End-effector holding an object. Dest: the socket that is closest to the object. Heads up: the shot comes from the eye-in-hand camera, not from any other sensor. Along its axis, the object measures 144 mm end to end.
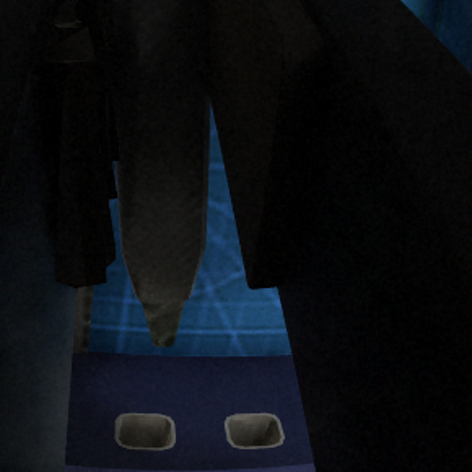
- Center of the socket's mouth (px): [145, 431]
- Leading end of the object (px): [163, 345]
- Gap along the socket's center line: 31.7 mm
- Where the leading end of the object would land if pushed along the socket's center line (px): [145, 437]
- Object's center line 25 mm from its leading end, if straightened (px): [181, 245]
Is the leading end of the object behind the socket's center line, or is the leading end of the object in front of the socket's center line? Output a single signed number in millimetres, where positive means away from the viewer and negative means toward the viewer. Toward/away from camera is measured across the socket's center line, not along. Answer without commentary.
-1.9
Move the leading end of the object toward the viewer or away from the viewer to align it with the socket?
Away
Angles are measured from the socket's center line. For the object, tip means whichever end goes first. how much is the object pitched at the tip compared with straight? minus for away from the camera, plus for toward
-8.7°
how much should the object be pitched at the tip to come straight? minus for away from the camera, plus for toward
+8.7°
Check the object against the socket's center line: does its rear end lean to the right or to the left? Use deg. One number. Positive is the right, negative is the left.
-6.4
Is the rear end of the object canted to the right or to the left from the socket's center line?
Left
